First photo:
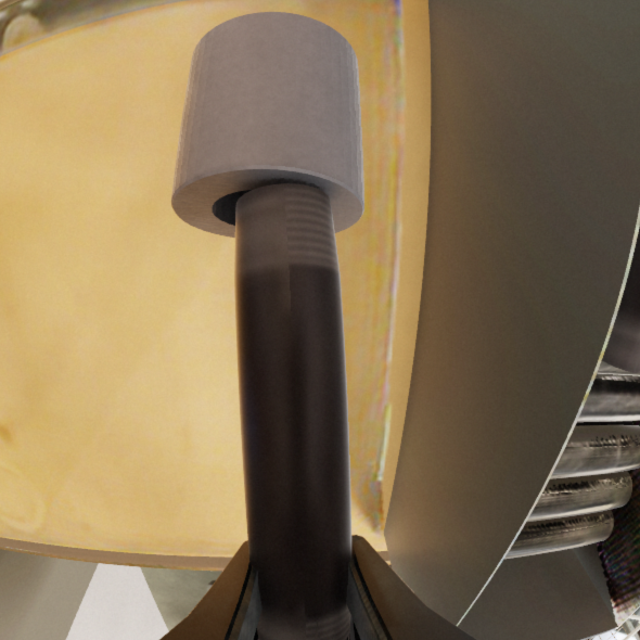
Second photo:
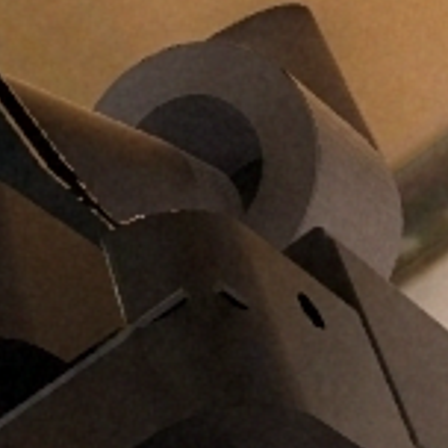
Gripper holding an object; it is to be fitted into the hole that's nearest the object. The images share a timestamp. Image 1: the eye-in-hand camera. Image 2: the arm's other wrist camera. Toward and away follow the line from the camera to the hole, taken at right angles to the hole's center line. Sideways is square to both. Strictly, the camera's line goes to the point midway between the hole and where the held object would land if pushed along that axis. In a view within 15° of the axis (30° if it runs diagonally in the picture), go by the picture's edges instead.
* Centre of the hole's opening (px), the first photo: (267, 212)
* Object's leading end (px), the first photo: (283, 204)
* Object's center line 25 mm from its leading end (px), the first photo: (289, 323)
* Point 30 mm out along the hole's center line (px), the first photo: (262, 344)
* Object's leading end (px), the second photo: (187, 224)
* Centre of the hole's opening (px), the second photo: (188, 171)
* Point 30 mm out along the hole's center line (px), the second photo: (99, 117)
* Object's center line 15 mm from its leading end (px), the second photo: (139, 208)
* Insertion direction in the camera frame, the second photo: [0.43, 0.22, 0.87]
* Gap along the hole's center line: 1.6 mm
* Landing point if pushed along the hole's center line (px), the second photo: (191, 226)
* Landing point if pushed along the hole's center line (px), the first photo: (283, 197)
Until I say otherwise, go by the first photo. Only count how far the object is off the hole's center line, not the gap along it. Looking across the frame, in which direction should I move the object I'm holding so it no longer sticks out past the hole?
To the left.
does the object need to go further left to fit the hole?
yes
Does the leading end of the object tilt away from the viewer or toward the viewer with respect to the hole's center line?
Away
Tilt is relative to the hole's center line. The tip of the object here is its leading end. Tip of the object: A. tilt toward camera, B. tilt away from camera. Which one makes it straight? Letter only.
A
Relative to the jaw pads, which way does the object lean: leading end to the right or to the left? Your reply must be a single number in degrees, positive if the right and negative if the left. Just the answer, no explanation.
0.3
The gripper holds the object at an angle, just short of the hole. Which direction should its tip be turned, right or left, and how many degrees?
Right, 4.4 degrees
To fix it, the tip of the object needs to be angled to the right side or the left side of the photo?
It needs to be angled to the right side.
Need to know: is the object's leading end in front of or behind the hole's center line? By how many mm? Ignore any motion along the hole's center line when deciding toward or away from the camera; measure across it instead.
8.4 mm in front
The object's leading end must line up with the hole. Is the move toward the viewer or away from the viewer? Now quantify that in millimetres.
8.4 mm away
